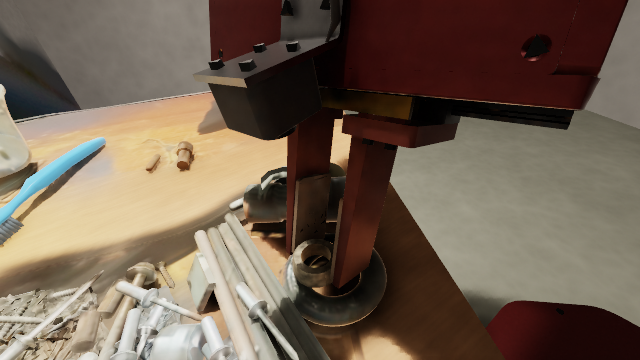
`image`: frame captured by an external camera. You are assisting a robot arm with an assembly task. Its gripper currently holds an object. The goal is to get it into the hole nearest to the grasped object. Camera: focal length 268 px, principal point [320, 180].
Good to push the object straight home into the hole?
No. Tilt the object's top 3° to the left, pivoting on its leading end. Shift the object 8 mm to the right. Then slide it straight in.
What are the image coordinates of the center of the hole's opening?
[332, 267]
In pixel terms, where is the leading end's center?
[316, 266]
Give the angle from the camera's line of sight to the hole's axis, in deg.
37°
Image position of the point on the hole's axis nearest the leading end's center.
[332, 262]
